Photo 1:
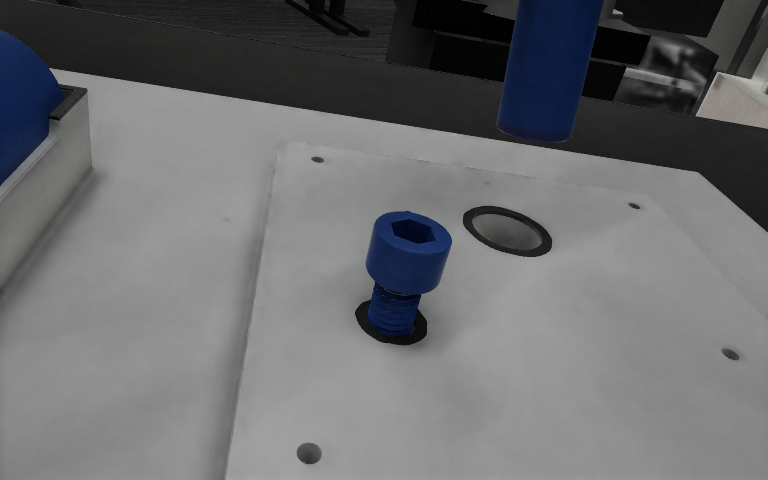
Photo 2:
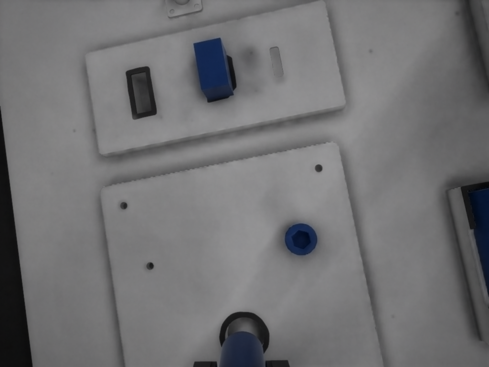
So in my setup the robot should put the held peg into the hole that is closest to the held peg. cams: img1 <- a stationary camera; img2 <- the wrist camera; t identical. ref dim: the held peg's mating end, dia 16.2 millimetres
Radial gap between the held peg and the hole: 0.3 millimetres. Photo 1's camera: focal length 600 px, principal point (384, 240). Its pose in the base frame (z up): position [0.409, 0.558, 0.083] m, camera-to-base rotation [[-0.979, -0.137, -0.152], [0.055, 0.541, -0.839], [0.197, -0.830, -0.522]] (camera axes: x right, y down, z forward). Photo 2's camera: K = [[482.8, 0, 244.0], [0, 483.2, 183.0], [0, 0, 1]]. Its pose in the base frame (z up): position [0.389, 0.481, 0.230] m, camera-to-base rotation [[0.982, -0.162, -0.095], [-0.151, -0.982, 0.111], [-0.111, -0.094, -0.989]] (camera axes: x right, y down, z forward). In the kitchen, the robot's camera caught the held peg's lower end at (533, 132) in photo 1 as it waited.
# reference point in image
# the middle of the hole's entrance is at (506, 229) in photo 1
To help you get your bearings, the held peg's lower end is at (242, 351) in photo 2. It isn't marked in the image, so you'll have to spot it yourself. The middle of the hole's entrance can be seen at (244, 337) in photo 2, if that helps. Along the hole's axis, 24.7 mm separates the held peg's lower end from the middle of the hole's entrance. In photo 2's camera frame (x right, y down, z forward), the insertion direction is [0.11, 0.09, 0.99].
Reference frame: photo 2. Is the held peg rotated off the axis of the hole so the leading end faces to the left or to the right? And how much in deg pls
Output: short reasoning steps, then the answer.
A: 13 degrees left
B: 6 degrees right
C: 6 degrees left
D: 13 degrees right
Leading end at (242, 351)
10 mm back along its center line: (242, 361)
If it were straight, that would be at (239, 358)
The difference has a component of 3.0 px to the right
At about 2.73 px/mm, that's 3.0 / 2.73 = 1.1 mm
Its rear end leans asin(1.1 / 10) = 6° that way, so its leading end points to the left
So: C
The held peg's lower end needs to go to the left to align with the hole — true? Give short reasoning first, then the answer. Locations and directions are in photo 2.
Leading end at (242, 351), hole at (244, 337)
Gap along the axis ≈ 24.7 mm
Pushed straight in, it lands at (248, 337)
Its miss has a component of 4.3 px to the right
Scale that way ≈ 2.28 px/mm
Offset = 4.3 / 2.28 = 1.9 mm
So: yes
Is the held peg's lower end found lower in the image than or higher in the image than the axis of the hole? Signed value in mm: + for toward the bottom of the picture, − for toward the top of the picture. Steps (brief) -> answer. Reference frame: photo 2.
Leading end at (242, 351), hole at (244, 337)
Gap along the axis ≈ 24.7 mm
Pushed straight in, it lands at (248, 337)
Its miss has a component of 0.2 px toward the bottom of the picture
Scale that way ≈ 2.36 px/mm
Offset = 0.2 / 2.36 = 0.1 mm
So: 0.1
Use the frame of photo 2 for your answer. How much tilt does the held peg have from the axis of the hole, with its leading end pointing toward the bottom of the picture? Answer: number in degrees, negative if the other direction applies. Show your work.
Leading end at (242, 351)
10 mm back along its center line: (242, 361)
If it were straight, that would be at (239, 358)
The difference has a component of 2.8 px toward the bottom of the picture
At about 2.83 px/mm, that's 2.8 / 2.83 = 1.0 mm
Its rear end leans asin(1.0 / 10) = 6° that way, so its leading end points toward the top of the picture
So: -6
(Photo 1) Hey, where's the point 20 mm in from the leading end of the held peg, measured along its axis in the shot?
(553, 36)
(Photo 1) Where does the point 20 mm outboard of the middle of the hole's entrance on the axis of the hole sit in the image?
(534, 153)
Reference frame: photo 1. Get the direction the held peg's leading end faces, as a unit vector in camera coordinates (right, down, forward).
[-0.10, 0.90, 0.43]
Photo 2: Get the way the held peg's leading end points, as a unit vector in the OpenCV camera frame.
[0.00, 0.00, 1.00]
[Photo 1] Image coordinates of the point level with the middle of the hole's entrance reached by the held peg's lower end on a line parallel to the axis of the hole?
(499, 227)
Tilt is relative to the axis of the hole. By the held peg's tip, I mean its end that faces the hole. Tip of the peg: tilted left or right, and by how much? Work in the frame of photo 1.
Right by 7°
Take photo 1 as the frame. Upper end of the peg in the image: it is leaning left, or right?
left
